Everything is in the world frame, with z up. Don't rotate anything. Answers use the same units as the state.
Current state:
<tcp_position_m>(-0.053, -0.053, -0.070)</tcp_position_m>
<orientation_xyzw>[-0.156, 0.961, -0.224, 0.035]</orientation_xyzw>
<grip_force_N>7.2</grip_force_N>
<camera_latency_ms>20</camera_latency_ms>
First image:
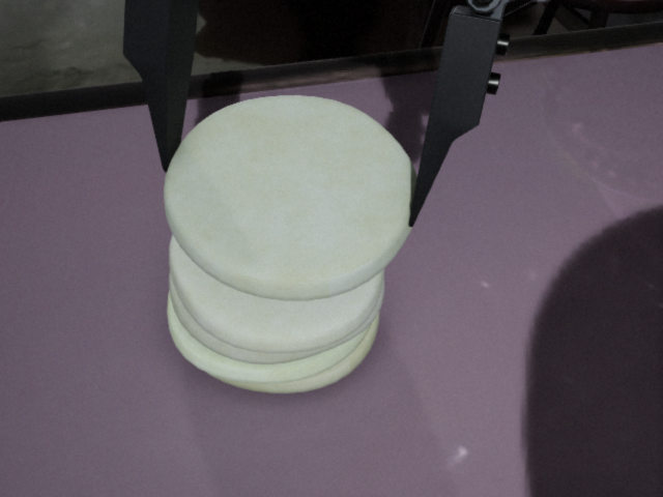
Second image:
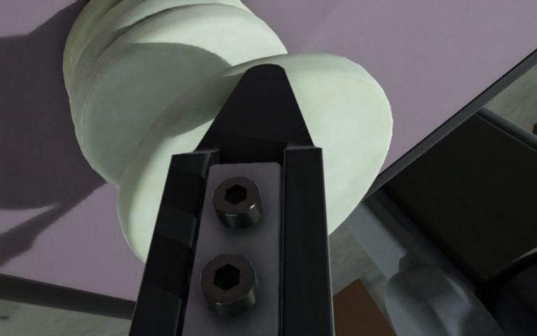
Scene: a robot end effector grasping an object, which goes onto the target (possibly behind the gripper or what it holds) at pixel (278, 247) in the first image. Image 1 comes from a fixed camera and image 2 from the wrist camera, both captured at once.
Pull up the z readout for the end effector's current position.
-0.070

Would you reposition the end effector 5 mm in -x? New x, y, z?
(-0.058, -0.053, -0.070)

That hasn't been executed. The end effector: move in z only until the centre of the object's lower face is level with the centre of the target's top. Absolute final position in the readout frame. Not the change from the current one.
(-0.053, -0.053, -0.103)
